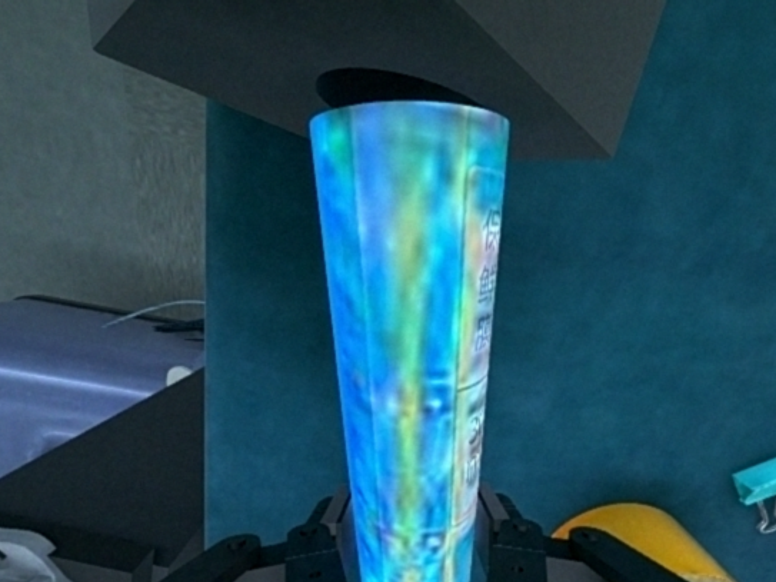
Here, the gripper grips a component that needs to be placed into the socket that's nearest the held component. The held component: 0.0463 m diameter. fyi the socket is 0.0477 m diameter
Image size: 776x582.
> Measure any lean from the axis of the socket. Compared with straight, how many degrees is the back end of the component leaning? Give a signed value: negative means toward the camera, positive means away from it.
+3°
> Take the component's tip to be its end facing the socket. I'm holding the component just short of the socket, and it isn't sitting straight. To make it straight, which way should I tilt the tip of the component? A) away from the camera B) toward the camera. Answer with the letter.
A
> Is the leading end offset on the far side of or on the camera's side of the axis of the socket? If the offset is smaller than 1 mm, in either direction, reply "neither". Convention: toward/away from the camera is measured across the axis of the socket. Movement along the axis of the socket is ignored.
Camera's side
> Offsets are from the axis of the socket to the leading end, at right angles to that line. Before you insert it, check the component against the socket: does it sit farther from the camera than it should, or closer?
Closer
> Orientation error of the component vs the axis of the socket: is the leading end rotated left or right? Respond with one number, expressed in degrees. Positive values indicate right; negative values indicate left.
-12
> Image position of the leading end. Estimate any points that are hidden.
(410, 126)
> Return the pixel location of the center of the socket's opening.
(411, 116)
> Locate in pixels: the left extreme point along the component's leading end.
(311, 125)
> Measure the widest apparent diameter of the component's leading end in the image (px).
200 px
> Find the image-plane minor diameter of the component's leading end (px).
47 px
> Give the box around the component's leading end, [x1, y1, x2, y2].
[309, 97, 509, 144]
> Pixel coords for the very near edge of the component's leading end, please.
(415, 97)
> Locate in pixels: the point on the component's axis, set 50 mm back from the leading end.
(412, 333)
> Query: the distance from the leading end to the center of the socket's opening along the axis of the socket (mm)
4.4 mm
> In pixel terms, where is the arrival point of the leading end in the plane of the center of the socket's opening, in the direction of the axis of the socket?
(413, 103)
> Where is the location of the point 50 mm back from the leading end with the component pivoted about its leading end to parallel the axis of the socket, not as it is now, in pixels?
(378, 333)
